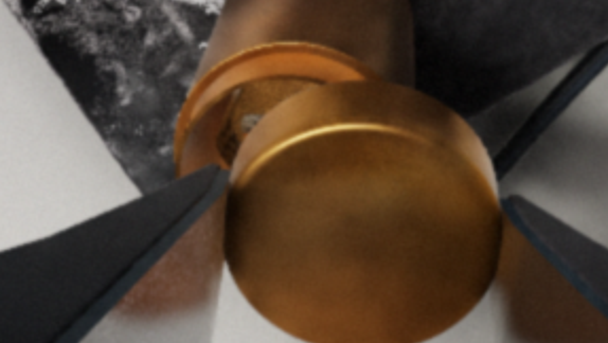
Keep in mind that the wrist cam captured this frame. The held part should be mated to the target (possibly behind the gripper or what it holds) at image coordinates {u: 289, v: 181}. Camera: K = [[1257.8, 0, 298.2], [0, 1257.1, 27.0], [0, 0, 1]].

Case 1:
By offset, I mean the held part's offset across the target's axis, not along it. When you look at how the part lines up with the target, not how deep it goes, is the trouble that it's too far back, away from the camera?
No

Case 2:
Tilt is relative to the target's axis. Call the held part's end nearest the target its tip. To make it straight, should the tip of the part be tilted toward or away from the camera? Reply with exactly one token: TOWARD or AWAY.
AWAY

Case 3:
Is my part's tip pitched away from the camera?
No.

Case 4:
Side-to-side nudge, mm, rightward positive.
-9.5 mm

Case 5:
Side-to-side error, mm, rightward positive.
9.5 mm

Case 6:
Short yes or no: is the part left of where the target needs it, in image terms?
No

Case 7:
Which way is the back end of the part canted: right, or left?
It's canted right.

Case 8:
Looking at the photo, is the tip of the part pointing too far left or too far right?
It's pointing too far left.

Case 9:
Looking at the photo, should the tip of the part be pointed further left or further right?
It should be pointed further right.
